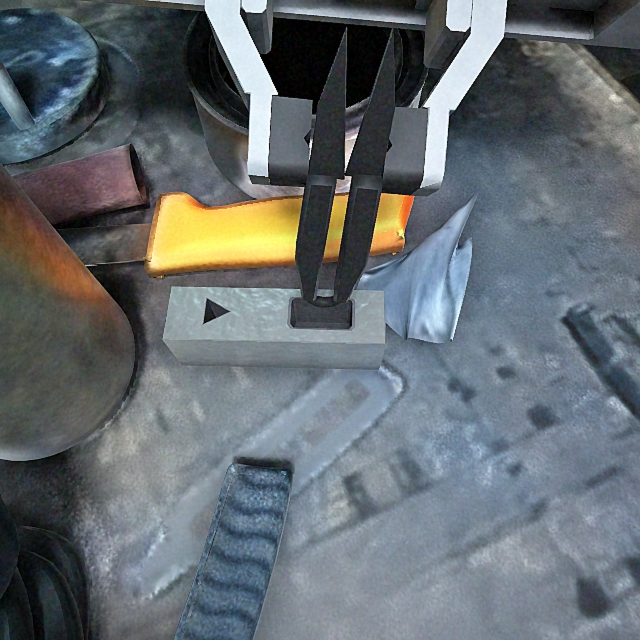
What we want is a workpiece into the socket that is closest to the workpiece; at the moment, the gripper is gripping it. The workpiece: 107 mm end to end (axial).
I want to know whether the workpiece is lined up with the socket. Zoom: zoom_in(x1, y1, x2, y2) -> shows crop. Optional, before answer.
zoom_in(230, 170, 420, 360)
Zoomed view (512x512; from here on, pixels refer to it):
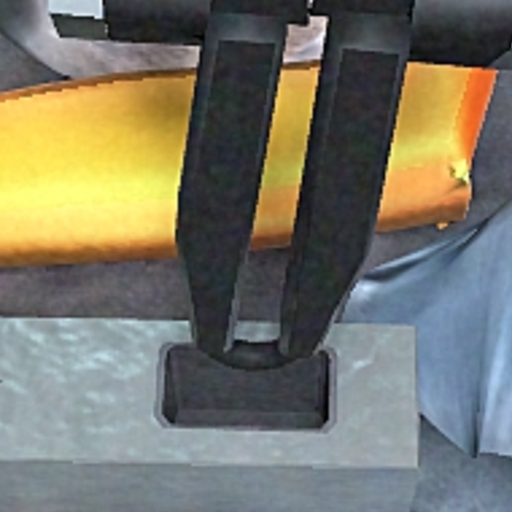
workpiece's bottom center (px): [250, 362]
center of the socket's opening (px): [246, 386]
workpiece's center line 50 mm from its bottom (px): [288, 142]
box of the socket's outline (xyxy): [161, 345, 330, 429]
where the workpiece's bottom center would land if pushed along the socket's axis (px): [250, 372]
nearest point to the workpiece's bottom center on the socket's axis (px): [246, 377]
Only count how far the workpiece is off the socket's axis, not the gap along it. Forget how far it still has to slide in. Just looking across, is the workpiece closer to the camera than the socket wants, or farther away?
farther away
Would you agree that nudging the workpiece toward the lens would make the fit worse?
No
